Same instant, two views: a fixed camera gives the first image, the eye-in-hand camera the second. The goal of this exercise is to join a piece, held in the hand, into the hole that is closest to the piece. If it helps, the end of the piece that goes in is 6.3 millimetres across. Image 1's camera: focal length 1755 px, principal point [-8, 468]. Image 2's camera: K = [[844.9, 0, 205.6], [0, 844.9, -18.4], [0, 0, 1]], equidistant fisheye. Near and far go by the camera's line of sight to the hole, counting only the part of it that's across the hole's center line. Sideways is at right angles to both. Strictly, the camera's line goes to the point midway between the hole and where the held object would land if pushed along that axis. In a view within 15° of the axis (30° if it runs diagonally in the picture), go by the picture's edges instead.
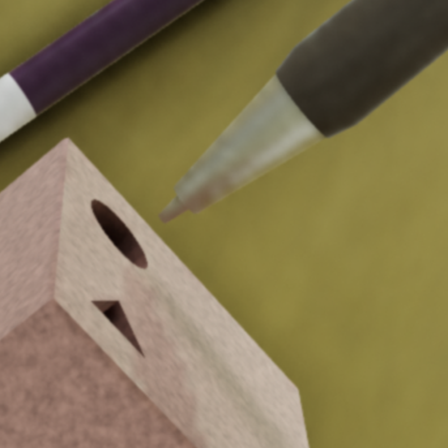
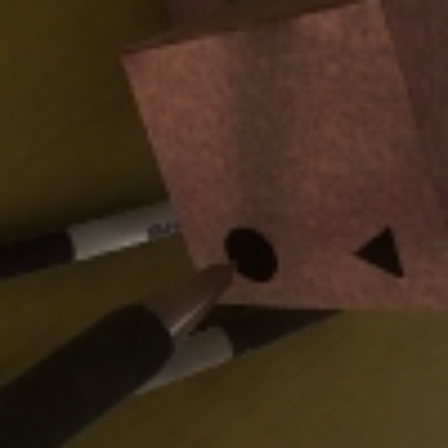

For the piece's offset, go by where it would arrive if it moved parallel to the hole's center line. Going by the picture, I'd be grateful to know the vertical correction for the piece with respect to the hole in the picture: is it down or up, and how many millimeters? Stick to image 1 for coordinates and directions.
Up, 1.6 mm

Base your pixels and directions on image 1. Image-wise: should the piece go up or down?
Up

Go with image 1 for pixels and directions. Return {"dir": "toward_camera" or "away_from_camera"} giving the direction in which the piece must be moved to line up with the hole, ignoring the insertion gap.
{"dir": "away_from_camera"}
